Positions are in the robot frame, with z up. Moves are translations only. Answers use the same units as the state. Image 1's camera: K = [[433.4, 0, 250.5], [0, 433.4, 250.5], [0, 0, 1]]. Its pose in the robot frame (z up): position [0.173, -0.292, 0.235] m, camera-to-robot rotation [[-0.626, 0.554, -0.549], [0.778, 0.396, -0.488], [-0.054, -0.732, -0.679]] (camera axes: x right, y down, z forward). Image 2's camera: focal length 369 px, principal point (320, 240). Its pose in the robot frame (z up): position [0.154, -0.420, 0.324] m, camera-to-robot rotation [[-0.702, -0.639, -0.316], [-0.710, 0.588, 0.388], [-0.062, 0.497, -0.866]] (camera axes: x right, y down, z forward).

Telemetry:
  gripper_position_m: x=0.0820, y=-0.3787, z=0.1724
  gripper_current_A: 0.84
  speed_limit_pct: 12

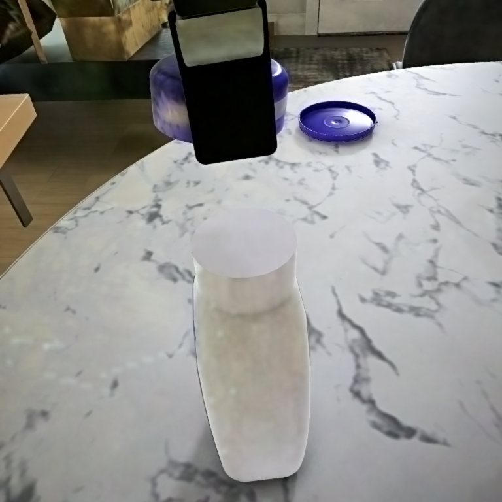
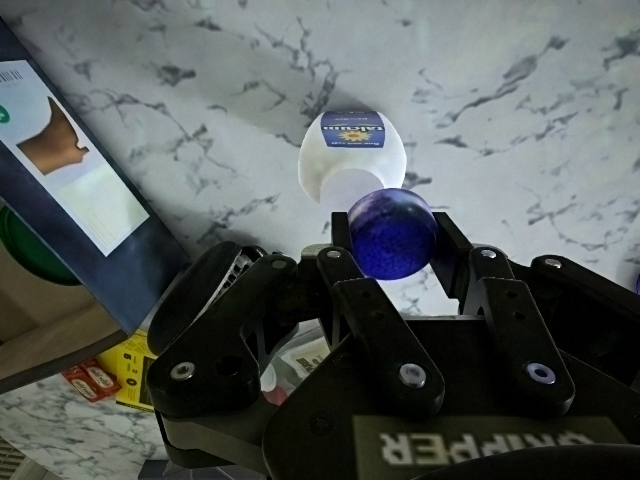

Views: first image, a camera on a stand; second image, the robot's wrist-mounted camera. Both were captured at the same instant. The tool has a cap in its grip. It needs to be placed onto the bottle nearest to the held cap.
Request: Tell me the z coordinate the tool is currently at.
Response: 0.1724 m
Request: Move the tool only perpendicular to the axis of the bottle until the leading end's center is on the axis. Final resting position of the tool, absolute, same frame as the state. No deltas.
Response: x=0.0899, y=-0.3657, z=0.1724
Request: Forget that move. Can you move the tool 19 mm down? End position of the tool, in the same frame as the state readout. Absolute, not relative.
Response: x=0.0820, y=-0.3787, z=0.1534
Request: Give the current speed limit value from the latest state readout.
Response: 12%
